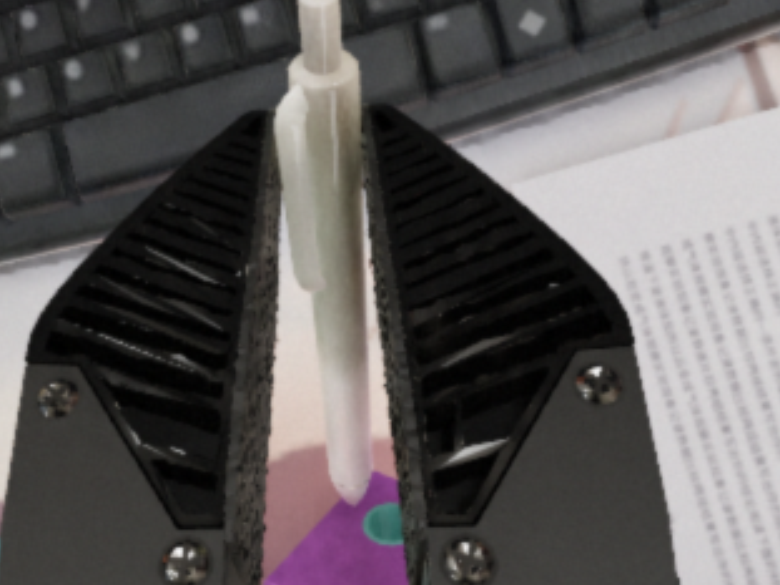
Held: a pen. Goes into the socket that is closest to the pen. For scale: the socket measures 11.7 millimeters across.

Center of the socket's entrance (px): (391, 523)
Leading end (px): (353, 503)
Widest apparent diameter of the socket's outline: 48 px
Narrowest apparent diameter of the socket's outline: 34 px
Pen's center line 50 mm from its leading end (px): (344, 391)
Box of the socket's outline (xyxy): [367, 506, 415, 541]
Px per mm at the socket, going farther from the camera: 3.0
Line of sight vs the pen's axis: 26 degrees
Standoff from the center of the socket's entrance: 5 mm
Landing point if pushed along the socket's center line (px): (354, 519)
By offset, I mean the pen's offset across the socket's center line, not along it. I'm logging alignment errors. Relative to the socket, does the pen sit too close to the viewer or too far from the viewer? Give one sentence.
It sits too far from the viewer.
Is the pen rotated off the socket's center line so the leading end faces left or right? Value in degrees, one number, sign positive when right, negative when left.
-1
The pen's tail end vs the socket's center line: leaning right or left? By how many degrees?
Right, 1 degree
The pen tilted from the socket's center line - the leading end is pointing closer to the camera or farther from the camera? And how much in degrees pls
Farther, 21 degrees
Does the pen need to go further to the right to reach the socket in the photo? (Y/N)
Y
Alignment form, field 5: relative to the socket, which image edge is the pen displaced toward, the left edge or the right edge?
Left edge
